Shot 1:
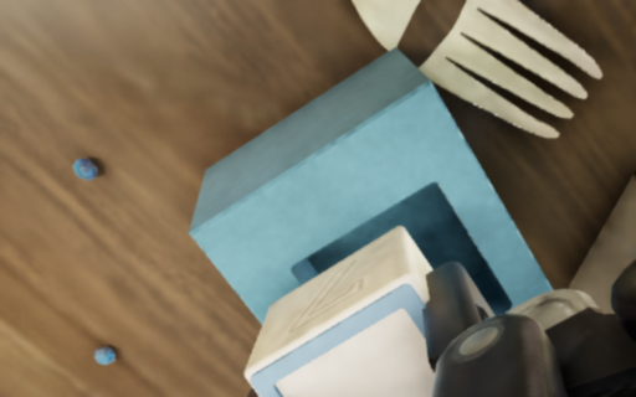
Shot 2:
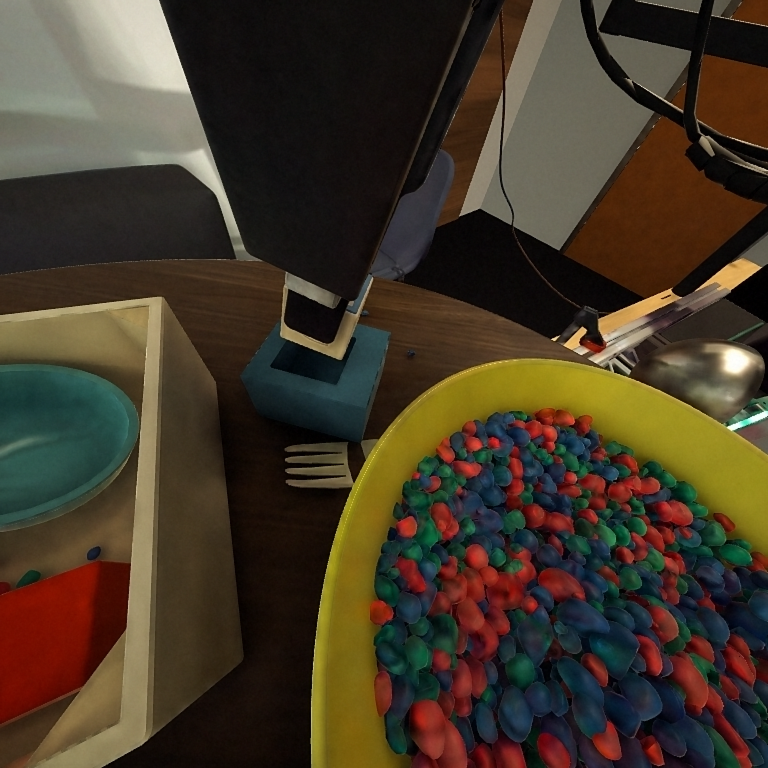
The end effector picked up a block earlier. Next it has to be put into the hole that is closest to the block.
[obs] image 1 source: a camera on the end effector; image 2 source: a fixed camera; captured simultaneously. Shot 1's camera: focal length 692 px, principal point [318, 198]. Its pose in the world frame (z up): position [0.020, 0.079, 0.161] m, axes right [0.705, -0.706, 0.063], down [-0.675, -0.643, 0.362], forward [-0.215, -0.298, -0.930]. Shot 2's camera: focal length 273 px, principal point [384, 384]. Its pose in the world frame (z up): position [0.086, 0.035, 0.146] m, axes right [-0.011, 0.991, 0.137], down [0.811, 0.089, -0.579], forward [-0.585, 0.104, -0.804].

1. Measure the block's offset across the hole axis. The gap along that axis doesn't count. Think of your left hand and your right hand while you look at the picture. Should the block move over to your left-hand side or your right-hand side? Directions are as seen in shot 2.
It should move over to the left-hand side.
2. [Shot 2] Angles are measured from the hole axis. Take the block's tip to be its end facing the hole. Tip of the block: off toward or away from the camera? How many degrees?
Away, 4°
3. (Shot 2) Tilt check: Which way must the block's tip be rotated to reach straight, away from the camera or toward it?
The tip must be rotated 4° toward the camera.
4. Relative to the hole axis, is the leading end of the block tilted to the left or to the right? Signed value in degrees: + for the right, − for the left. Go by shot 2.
-12
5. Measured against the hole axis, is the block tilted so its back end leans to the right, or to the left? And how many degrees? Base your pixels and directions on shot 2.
Right, 12°
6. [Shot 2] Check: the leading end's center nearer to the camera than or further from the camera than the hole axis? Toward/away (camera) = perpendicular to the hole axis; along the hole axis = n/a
Further
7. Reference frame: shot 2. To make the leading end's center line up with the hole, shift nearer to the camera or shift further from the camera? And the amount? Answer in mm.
Nearer, 6.3 mm
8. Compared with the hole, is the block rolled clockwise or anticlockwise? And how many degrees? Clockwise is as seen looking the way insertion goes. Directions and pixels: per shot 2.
Anticlockwise, 2°
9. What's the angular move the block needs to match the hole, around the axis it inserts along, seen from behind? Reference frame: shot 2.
2 degrees clockwise
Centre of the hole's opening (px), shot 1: [404, 287]
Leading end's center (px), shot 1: [377, 327]
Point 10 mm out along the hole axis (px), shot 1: [413, 313]
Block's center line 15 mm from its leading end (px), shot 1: [379, 362]
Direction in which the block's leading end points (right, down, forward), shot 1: [0.07, -0.20, 0.98]
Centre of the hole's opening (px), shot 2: [316, 351]
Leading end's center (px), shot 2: [321, 329]
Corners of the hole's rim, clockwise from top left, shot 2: [297, 322], [356, 338], [337, 385], [269, 367]
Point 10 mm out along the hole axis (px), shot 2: [314, 337]
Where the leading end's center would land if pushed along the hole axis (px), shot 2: [322, 342]
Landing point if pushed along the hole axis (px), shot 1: [371, 302]
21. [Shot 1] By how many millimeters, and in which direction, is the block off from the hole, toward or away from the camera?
1.1 mm away from the camera
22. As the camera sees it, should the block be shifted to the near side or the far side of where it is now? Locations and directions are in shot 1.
the near side
